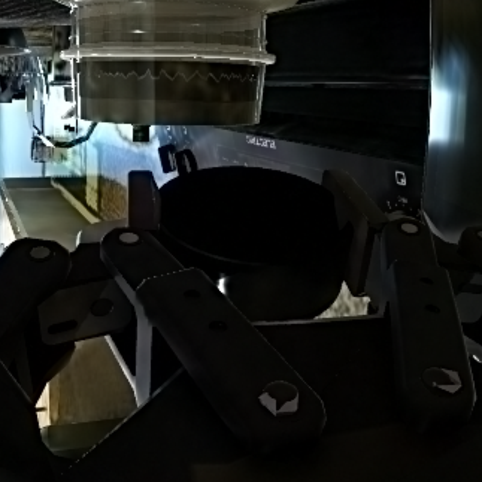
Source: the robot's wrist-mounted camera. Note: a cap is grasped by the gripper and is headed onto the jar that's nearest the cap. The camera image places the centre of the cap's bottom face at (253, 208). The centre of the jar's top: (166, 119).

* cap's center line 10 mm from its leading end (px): (249, 240)
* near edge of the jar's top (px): (157, 125)
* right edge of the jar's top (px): (260, 122)
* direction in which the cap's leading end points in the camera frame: [0.00, -0.91, -0.41]
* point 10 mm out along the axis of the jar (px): (165, 156)
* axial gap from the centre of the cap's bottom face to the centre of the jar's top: 23 mm
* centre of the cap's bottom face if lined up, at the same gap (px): (164, 203)
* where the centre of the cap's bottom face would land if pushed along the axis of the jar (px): (257, 122)
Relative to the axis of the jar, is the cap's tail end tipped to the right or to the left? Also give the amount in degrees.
2° left
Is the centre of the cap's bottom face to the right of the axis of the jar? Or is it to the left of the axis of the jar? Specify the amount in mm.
24 mm right
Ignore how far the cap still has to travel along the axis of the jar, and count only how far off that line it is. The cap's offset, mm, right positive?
24 mm
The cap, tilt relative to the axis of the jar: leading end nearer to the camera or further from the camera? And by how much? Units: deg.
16° nearer
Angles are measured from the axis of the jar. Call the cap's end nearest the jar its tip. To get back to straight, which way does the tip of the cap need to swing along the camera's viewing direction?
Away from the camera
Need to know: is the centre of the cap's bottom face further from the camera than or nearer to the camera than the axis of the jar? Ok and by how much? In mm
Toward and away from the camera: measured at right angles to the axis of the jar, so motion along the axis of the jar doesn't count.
Can't tell exactly from this view: probably between 5 mm nearer and 12 mm further. I'd look again from closer, or from another side.
